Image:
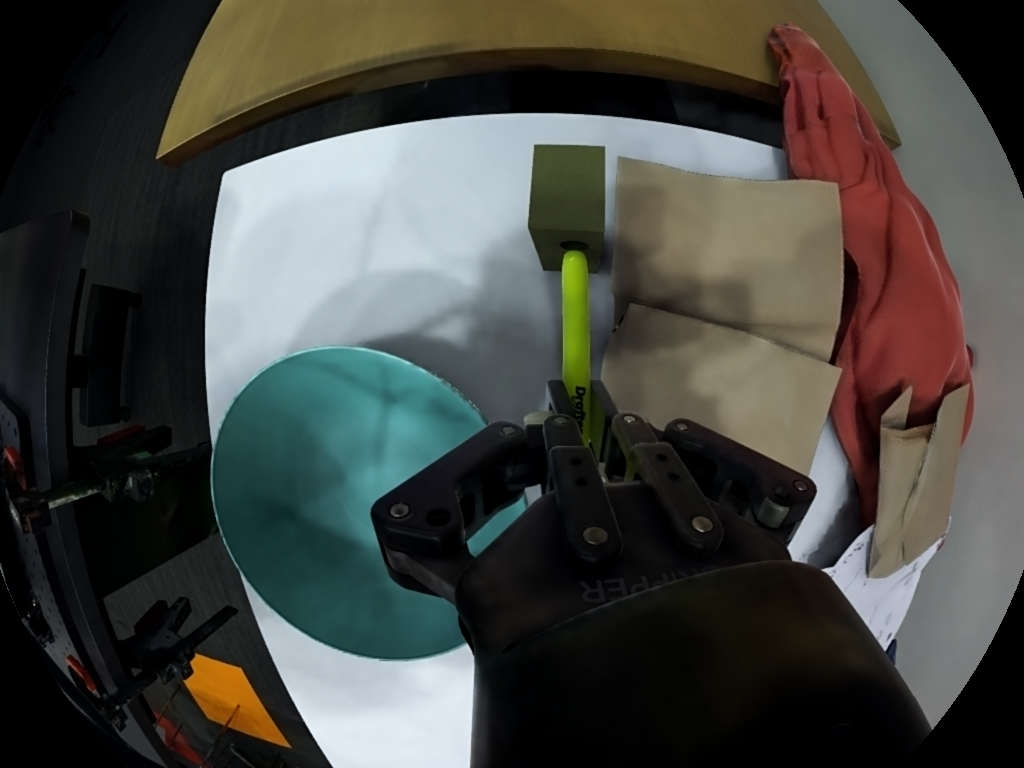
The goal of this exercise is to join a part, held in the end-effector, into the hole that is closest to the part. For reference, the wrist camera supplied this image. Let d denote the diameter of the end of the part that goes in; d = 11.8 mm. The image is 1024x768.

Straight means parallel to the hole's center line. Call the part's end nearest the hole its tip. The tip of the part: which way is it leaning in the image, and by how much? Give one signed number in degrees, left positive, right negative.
5°

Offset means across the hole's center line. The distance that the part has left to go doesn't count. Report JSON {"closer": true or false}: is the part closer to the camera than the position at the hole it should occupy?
{"closer": true}
